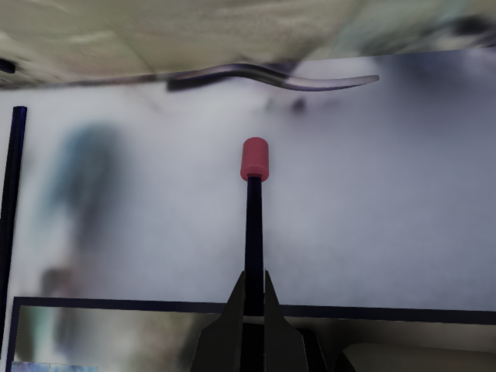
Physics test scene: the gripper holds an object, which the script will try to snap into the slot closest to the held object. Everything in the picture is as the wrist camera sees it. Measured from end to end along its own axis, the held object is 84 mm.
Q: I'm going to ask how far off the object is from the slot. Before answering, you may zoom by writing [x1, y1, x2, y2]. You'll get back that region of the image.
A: [200, 150, 300, 250]
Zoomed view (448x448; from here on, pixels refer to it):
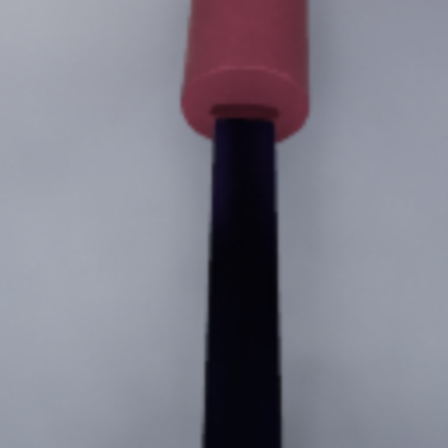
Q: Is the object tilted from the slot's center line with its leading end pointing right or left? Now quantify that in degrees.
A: left, 2°
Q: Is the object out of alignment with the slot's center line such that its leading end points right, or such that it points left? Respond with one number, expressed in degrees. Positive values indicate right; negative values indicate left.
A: -2
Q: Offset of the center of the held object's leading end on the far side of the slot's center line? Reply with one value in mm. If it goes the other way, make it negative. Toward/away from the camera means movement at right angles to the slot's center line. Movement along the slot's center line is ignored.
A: -3
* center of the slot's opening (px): x=244, y=110
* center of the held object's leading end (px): x=244, y=121
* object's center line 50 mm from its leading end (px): x=245, y=419
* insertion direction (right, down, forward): [0.05, -0.82, 0.57]
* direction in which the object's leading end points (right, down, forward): [0.02, -0.81, 0.58]
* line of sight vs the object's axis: 52°
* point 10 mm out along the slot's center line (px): x=242, y=157
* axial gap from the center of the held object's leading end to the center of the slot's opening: 5 mm
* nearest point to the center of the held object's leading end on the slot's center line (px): x=243, y=131
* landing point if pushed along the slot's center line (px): x=245, y=100
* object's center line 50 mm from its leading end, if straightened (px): x=232, y=420
